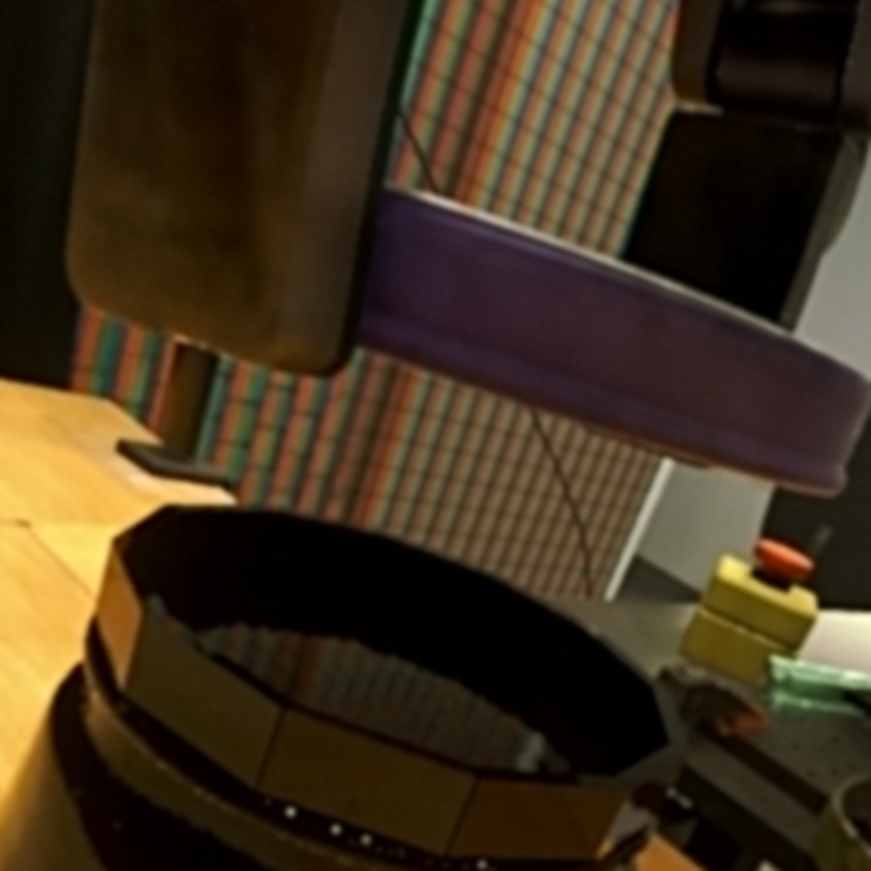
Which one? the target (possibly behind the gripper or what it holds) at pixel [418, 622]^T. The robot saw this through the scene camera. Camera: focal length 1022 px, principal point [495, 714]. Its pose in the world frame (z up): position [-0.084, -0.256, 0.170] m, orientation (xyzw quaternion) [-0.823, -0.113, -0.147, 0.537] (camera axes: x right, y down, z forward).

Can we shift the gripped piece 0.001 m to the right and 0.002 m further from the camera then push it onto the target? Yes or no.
No. That move goes the wrong way. Tilt the gripped piece's top 3 degrees to the right and 3 degrees nearer to the camera, pivoting on its lower end. Shift the gripped piece 0.001 m to the right and 0.002 m nearer to the camera. Then slide it straight on.
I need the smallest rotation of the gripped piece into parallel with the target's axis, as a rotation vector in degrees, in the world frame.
[3, 3, 0]
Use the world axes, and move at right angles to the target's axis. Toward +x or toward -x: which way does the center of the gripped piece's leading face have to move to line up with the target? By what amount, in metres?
0.001 m +x
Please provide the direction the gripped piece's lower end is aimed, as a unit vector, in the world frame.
[0.06, -0.05, -1.00]
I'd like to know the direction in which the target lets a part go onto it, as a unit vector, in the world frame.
[0.00, 0.00, -1.00]
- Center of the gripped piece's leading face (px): [498, 372]
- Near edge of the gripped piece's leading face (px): [485, 394]
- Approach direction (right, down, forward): [-0.36, 0.85, 0.38]
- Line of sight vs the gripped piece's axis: 87 degrees
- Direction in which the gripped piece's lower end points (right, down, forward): [-0.31, 0.89, 0.34]
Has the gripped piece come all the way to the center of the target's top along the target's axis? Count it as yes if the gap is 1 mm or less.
No
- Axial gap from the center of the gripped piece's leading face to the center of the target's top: 0.025 m
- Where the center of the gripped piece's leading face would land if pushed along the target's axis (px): [409, 611]
